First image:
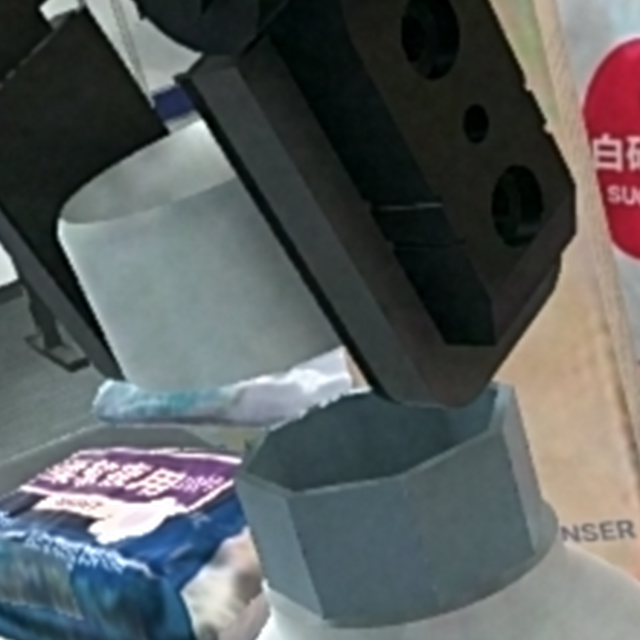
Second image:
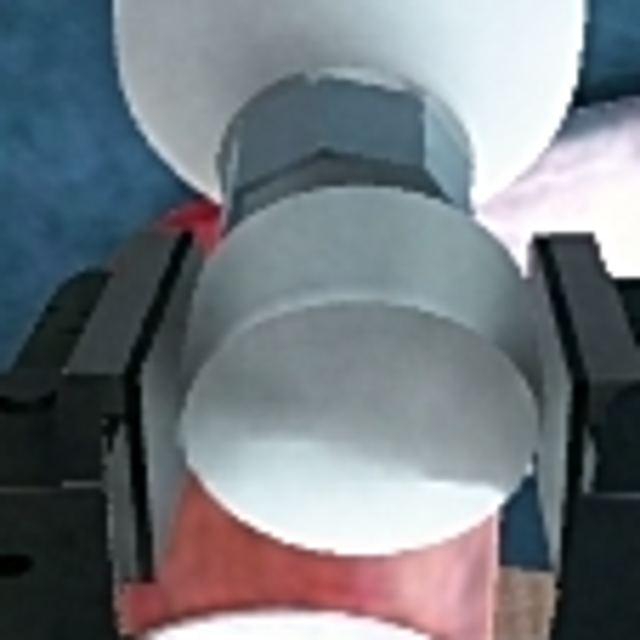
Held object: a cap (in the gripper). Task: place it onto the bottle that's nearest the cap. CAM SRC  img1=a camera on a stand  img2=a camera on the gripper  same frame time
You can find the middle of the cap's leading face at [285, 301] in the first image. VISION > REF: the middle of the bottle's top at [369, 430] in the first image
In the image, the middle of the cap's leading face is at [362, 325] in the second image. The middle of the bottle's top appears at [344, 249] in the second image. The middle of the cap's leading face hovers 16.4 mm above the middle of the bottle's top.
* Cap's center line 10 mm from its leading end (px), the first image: [249, 212]
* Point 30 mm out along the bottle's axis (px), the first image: [288, 156]
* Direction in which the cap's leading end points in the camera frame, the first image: [0.41, 0.85, 0.34]
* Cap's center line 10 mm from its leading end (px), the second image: [361, 388]
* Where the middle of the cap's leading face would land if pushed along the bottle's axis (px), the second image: [362, 223]
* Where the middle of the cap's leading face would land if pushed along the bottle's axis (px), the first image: [330, 446]
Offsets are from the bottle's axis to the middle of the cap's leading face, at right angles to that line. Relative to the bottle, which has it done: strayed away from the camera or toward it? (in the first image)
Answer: toward
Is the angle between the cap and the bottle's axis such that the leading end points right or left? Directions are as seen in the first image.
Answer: Right
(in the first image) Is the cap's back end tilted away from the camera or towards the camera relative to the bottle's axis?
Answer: Towards
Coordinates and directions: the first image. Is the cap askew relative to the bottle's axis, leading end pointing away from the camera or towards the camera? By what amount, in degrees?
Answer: 5° away
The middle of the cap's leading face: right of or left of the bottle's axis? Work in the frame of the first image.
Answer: Left
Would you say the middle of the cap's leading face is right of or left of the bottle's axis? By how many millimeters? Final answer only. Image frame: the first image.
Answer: 4 mm left
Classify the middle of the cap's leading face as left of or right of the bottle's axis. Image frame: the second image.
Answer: Right
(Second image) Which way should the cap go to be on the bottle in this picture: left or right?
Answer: left
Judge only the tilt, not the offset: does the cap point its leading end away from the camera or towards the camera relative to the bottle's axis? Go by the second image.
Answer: Away
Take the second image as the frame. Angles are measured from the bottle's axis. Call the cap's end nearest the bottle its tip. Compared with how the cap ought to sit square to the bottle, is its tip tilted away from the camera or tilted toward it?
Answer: Away from the camera
